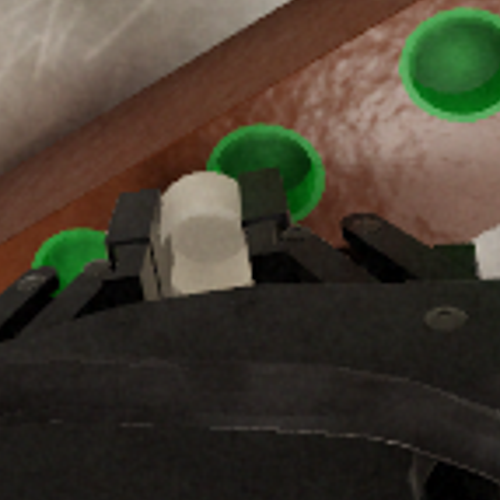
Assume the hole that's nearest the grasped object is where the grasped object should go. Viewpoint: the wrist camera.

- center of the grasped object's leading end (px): [207, 218]
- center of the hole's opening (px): [265, 177]
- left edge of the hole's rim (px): [213, 175]
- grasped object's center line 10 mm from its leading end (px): [207, 246]
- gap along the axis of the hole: 10.4 mm
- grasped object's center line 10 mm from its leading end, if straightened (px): [206, 252]
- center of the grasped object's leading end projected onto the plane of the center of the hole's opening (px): [209, 186]
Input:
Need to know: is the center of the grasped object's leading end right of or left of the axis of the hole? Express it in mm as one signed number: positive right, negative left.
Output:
-10.7
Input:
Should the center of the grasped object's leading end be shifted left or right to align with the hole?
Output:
right
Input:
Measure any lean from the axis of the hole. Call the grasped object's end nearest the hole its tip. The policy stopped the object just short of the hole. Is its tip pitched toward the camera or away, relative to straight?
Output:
Its tip is pitched away from the camera.
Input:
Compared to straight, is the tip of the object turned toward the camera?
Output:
No
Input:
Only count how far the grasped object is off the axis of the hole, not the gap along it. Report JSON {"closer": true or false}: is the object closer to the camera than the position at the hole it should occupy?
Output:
{"closer": false}
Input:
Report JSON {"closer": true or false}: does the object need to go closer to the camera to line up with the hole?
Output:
{"closer": true}
